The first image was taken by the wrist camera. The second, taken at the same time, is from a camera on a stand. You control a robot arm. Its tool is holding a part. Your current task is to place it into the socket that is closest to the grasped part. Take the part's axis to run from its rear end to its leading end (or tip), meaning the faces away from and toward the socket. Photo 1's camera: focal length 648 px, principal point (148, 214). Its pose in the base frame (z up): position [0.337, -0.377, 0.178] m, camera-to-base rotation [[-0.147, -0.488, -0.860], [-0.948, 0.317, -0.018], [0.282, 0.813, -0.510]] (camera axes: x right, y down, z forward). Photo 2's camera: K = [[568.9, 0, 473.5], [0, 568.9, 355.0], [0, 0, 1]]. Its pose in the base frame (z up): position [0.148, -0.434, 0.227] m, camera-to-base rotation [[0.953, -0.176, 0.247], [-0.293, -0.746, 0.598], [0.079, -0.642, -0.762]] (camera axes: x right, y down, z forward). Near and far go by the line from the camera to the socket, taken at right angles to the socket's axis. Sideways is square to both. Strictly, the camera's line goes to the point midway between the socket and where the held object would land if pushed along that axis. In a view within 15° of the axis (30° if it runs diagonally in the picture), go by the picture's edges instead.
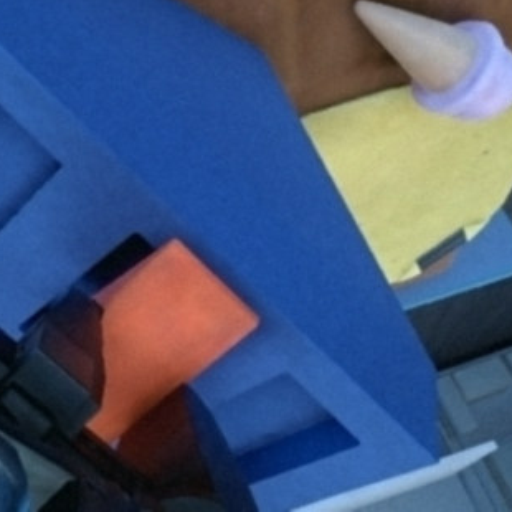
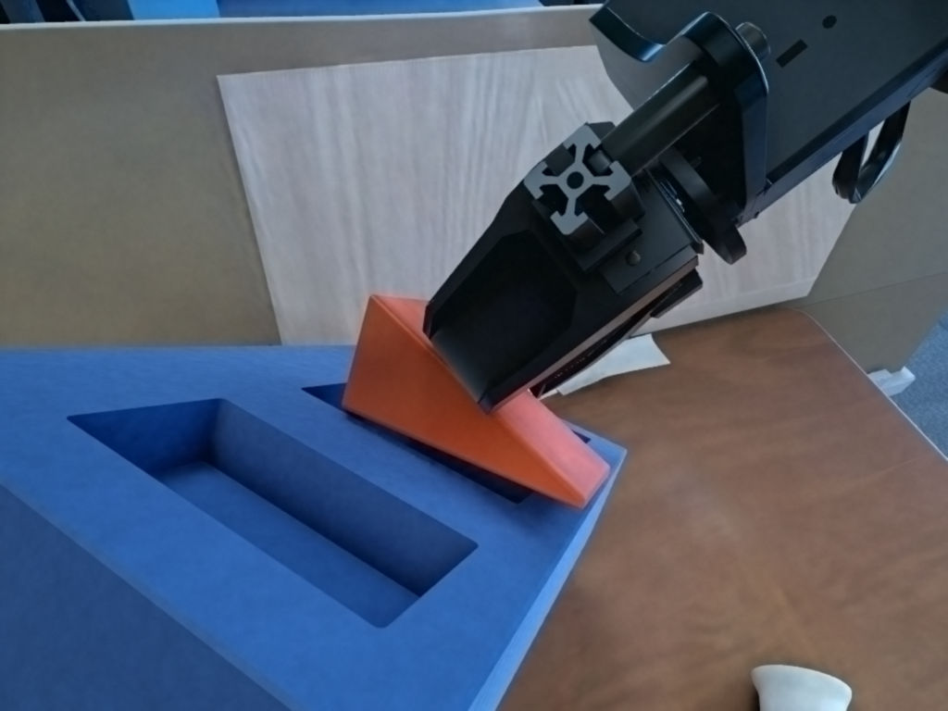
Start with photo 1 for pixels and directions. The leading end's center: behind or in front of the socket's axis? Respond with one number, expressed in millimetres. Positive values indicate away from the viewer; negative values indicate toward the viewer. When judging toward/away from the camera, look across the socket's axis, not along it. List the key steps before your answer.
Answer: Photo 1: leading end at (146, 321), socket at (111, 320)
Photo 2: leading end at (477, 443), socket at (431, 432)
Let g be the gap along the axis, d the offset away from photo 1's camera, and s the offset to the right in photo 1
s ≈ 8.6 mm
In photo 1 it looks -4.3 mm out along the axis: 0.75 g + 0.67 d - 0.02 s = -4.3
In photo 2 it looks 10.7 mm across the axis (right is positive): -1.0 d - 0.01 s = 10.7
Solving: g = 4.1 mm, d = -10.8 mm
So: -10.8

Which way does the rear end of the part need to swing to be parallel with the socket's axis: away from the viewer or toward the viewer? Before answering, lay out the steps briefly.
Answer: Leading end at (146, 321)
20 mm back along its center line: (117, 380)
If it were straight, that would be at (119, 377)
The difference has a component of 4.2 px away from the viewer
At about 2.65 px/mm, that's 4.2 / 2.65 = 1.6 mm
Its rear end leans asin(1.6 / 20) = 5° that way, so its leading end points toward the viewer
So: Toward
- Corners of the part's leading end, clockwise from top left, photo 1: (50, 324), (174, 235), (263, 317), (125, 387)
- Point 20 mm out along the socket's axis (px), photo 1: (82, 373)
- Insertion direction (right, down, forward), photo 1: [0.32, -0.53, 0.78]
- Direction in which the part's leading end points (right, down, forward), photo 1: [0.35, -0.58, 0.73]
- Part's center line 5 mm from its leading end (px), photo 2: (483, 423)
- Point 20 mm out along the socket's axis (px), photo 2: (459, 357)
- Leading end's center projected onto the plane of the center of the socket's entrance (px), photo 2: (470, 459)
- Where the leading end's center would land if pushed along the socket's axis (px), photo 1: (151, 311)

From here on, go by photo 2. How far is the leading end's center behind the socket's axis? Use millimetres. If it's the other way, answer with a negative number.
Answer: -8.2

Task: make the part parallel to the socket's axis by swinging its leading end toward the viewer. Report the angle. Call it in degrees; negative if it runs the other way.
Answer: 0
